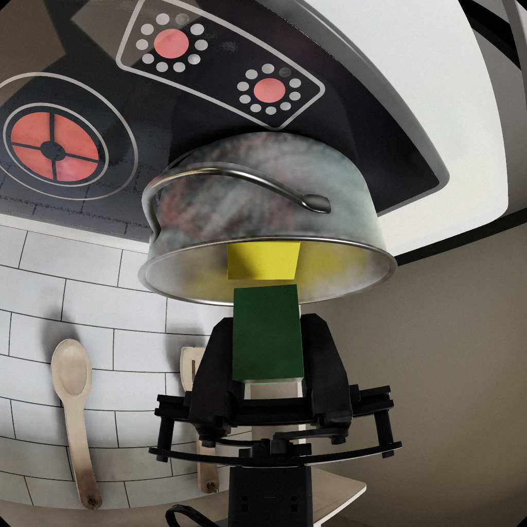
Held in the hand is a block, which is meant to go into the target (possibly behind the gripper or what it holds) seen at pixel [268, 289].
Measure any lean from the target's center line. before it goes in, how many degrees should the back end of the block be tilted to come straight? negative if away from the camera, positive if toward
-12°
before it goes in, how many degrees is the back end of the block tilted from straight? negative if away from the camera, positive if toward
+12°
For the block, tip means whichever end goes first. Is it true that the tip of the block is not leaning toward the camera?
Yes
